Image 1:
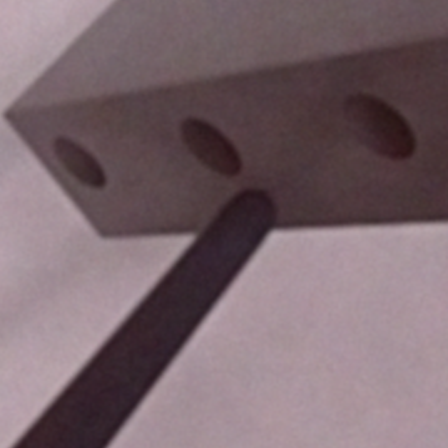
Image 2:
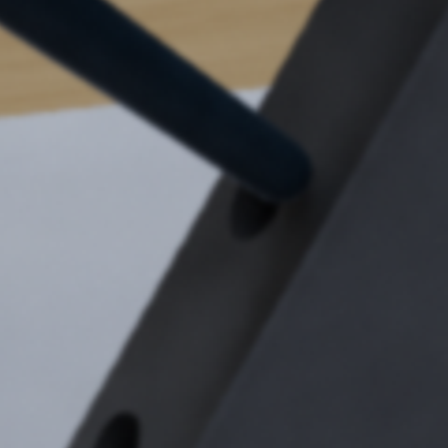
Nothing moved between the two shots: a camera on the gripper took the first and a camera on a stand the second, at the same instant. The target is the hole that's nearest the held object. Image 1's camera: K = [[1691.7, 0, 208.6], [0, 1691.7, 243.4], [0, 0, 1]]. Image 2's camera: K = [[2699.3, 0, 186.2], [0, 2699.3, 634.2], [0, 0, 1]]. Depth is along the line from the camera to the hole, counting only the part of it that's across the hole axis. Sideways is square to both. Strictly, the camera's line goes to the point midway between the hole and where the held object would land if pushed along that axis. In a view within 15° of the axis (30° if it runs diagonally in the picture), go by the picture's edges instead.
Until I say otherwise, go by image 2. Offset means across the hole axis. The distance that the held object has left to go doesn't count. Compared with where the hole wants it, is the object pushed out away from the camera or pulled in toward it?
Pulled in

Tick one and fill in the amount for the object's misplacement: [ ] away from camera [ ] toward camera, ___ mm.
Toward camera, 6 mm

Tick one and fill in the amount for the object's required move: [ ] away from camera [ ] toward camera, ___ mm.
Away from camera, 6 mm

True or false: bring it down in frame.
True

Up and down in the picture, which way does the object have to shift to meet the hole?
Down

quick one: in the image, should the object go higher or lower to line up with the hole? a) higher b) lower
b

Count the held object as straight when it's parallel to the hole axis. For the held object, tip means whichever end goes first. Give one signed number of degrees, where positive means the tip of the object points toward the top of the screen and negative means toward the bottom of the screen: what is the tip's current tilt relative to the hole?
-7
